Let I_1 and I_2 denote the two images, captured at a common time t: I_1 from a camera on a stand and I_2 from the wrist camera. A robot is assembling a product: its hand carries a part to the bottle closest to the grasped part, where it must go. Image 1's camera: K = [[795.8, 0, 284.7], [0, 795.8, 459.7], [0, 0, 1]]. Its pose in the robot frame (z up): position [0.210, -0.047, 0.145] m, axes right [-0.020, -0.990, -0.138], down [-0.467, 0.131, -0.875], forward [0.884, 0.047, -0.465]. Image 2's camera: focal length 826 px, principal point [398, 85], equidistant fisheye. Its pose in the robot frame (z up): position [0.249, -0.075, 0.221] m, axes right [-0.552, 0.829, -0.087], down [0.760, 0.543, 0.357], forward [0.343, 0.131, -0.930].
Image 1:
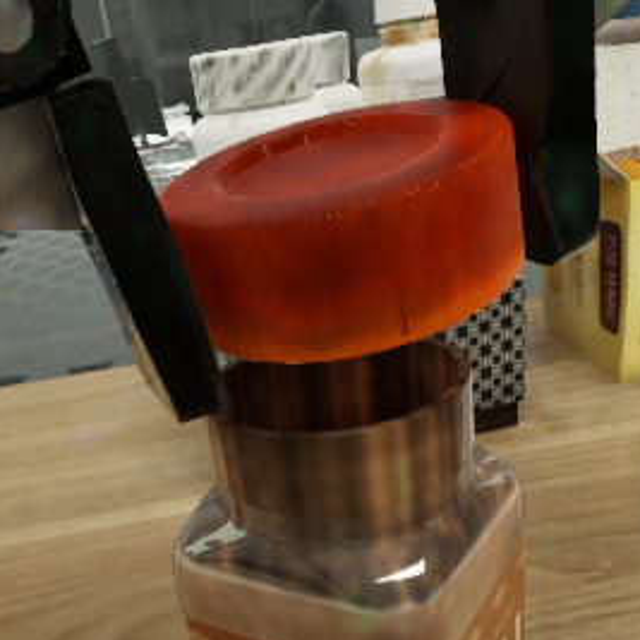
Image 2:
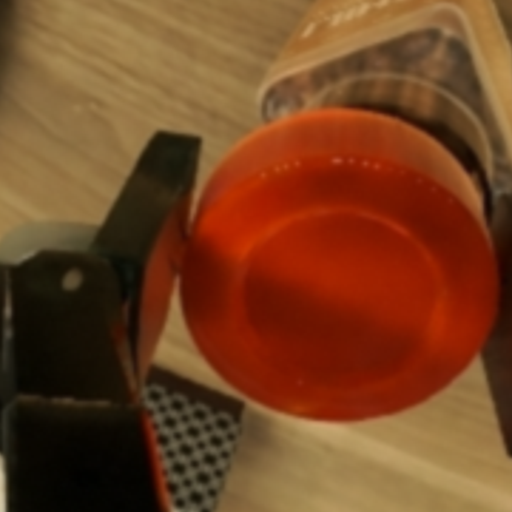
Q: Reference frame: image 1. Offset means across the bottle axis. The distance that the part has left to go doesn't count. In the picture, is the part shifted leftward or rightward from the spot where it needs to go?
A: It's shifted rightward.

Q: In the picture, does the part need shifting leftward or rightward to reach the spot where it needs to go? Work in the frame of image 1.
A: It needs shifting leftward.

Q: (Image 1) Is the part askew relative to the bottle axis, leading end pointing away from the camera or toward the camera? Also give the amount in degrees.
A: away, 7°

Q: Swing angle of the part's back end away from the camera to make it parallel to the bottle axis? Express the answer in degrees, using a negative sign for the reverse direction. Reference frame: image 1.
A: 7

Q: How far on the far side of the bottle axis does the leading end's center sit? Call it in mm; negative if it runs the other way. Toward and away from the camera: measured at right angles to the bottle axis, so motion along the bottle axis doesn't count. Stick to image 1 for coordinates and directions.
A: 2.7
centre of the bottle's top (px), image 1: [332, 375]
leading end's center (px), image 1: [350, 277]
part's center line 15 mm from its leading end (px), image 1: [328, 163]
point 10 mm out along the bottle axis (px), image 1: [324, 305]
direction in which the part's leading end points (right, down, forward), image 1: [0.23, 0.79, 0.56]
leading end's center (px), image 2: [339, 246]
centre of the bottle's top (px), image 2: [378, 207]
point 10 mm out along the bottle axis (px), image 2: [371, 239]
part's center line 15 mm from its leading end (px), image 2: [338, 300]
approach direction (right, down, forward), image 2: [0.09, -0.36, 0.93]
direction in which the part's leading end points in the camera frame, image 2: [-0.06, -0.31, 0.95]
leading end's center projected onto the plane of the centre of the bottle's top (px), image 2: [350, 205]
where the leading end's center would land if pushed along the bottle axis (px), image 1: [359, 365]
